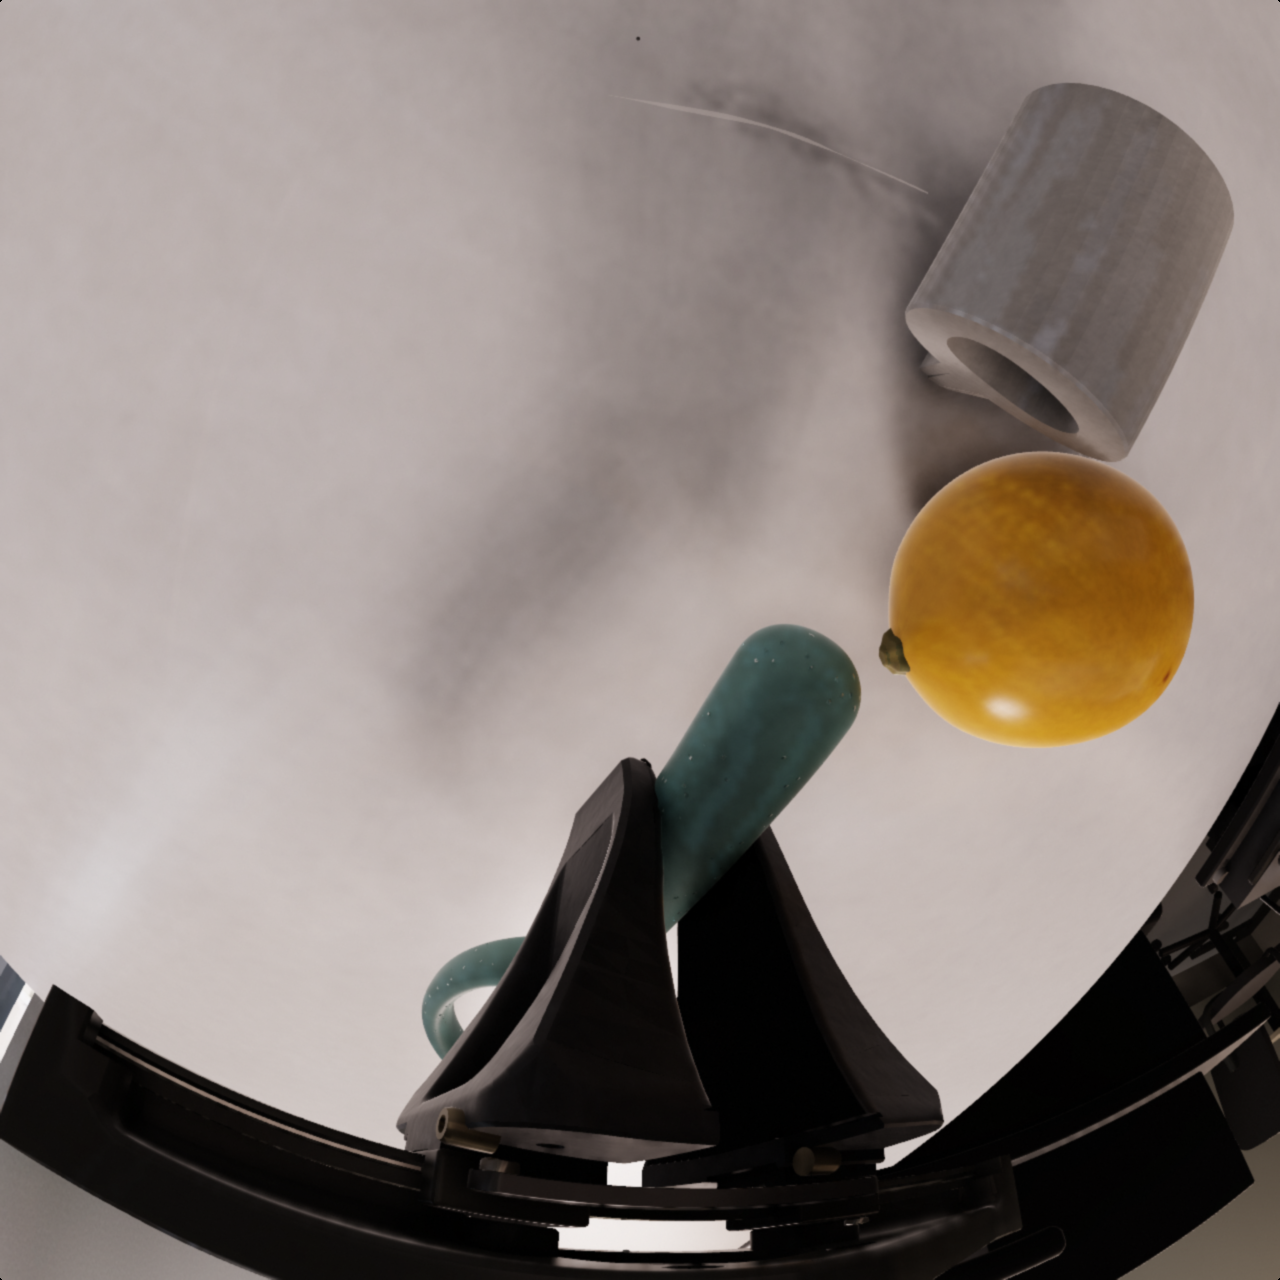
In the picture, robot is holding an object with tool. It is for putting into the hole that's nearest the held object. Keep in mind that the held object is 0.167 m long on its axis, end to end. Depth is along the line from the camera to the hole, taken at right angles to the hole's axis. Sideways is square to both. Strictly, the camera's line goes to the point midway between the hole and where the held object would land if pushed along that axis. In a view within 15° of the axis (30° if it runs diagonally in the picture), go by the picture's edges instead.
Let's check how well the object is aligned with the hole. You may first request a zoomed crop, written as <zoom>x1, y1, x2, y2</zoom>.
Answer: <zoom>580, 200, 1280, 900</zoom>
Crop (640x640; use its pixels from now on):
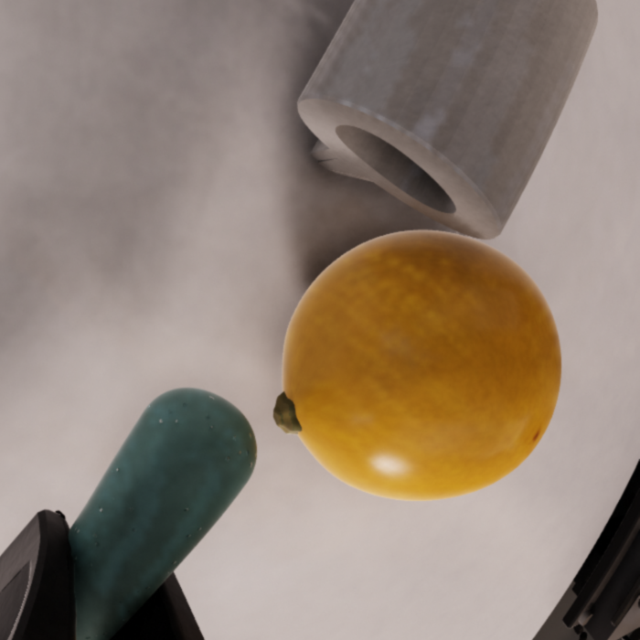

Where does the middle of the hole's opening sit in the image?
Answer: [397, 170]

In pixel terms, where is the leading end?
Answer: [229, 402]

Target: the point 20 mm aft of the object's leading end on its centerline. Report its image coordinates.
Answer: [166, 485]

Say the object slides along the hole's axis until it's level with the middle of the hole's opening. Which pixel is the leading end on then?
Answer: [382, 161]

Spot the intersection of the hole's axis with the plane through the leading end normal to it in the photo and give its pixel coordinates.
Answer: [241, 413]

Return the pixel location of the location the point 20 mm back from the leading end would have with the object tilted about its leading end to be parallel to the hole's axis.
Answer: [170, 484]

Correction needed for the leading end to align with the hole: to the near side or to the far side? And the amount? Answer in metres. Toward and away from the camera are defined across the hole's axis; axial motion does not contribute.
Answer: 0.0009 m to the near side

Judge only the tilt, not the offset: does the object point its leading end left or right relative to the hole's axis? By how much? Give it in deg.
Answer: 1° right

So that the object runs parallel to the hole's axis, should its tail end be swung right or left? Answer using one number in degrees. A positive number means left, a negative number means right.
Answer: -1

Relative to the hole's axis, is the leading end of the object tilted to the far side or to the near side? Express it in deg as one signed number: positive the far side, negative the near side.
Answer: +5

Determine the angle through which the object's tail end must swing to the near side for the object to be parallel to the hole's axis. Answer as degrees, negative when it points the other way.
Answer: -5
